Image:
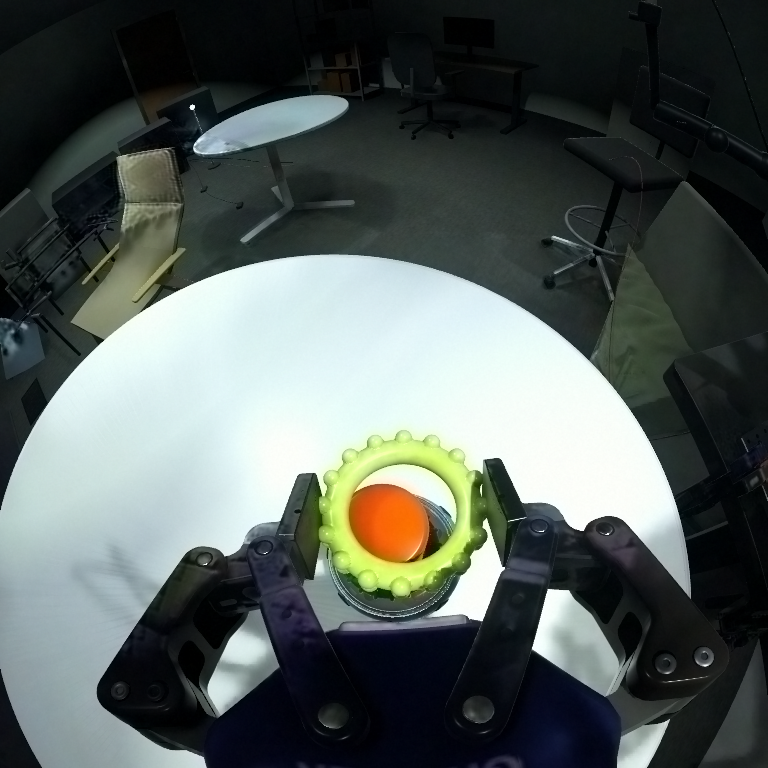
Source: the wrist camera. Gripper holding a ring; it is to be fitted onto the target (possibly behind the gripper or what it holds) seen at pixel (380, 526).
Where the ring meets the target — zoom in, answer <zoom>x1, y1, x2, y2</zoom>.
<zoom>310, 390, 560, 640</zoom>
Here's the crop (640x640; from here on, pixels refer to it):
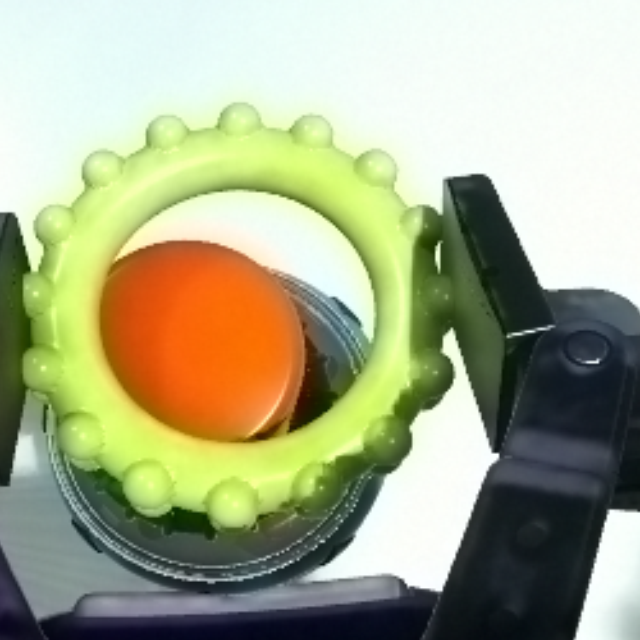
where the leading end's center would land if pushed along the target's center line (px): x=239, y=332
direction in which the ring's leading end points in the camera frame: [0.08, 0.60, 0.80]
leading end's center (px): x=238, y=325
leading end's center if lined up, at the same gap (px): x=177, y=344
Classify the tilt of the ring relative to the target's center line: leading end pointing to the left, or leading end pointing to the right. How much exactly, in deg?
0°
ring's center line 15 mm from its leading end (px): x=234, y=295
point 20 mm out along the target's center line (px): x=168, y=325
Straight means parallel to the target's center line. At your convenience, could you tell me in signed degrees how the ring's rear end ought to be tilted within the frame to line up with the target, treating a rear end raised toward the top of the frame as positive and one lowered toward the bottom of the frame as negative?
-5°
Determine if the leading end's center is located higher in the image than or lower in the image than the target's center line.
higher
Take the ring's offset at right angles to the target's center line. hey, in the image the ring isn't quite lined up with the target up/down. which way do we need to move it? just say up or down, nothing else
down
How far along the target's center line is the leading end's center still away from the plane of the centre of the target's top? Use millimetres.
Can't tell exactly from nearly end-on: about 0 to 16 mm. A look from the side would help.
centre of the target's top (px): x=180, y=350
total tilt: 5°
